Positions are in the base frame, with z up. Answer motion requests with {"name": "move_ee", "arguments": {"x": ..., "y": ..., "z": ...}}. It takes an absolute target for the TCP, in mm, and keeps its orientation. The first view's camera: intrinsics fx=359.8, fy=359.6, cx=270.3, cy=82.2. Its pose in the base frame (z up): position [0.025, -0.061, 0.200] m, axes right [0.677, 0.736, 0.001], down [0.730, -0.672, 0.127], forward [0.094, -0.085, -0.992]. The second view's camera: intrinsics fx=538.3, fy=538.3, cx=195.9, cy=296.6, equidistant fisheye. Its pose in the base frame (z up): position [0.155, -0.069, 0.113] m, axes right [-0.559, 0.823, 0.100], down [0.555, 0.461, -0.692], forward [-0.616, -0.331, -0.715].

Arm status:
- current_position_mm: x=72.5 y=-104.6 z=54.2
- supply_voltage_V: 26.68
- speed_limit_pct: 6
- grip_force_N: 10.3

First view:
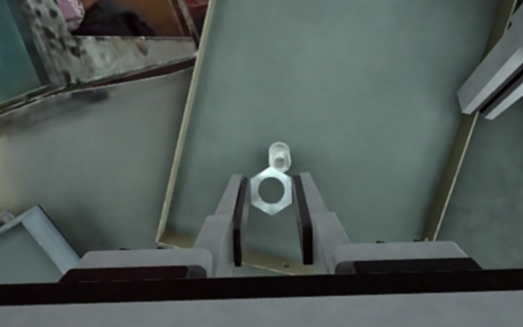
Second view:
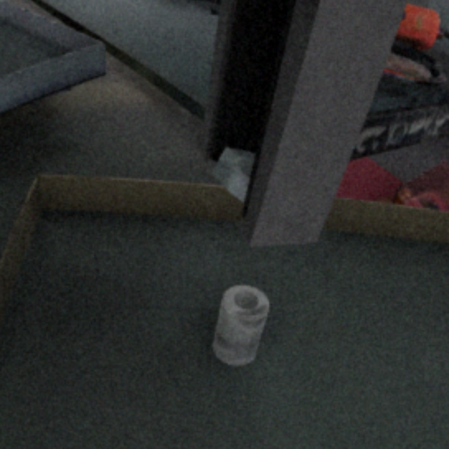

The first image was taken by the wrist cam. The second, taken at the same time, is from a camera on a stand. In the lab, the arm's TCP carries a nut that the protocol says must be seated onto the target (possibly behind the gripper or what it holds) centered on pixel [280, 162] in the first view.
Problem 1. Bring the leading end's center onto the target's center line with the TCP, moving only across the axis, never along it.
{"name": "move_ee", "arguments": {"x": 74.1, "y": -100.0, "z": 54.2}}
